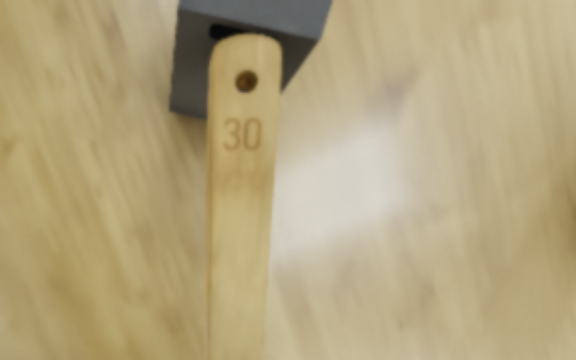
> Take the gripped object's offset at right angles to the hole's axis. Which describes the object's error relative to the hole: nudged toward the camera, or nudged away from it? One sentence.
It's nudged toward the camera.
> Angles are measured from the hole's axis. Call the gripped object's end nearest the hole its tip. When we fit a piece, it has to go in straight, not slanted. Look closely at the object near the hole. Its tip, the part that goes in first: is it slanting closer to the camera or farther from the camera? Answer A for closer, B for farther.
B
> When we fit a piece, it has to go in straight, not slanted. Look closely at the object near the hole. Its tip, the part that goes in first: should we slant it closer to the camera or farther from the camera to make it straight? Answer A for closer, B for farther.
A
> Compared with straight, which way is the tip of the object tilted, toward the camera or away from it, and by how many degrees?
Away from the camera, 12°
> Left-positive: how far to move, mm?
1 mm
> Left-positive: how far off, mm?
-1 mm
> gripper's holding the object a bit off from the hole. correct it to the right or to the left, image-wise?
to the left
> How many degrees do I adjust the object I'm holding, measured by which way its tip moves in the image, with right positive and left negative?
13°
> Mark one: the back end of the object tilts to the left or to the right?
right
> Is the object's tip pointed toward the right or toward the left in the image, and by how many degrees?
Toward the left, 13°
